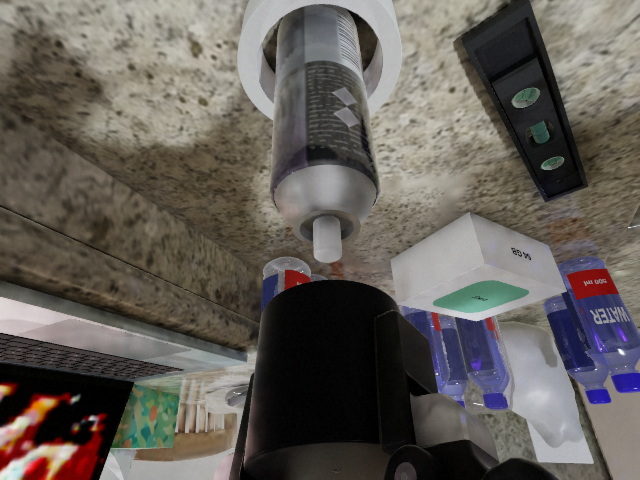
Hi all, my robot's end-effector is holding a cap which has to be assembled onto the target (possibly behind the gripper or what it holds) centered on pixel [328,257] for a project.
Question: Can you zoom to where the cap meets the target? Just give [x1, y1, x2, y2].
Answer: [160, 180, 460, 480]
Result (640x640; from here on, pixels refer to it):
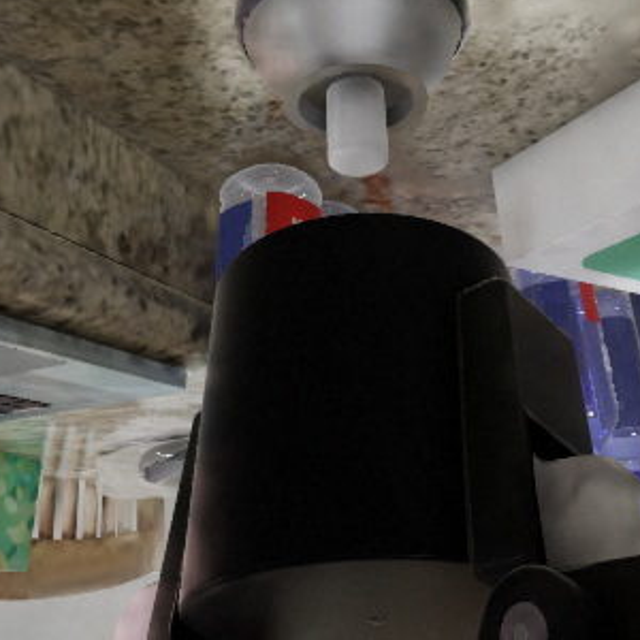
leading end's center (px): (364, 304)
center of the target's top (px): (358, 165)
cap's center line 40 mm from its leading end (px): (374, 558)
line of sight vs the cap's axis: 58°
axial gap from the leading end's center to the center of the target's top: 29.0 mm
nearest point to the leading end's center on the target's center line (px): (365, 310)
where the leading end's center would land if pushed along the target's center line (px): (357, 157)

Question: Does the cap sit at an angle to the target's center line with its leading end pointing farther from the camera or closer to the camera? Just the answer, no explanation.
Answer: farther

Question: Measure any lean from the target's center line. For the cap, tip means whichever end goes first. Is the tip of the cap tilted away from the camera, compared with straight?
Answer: Yes

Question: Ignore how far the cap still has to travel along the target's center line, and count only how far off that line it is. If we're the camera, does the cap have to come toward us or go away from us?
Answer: away from us

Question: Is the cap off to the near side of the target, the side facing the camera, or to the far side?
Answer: near
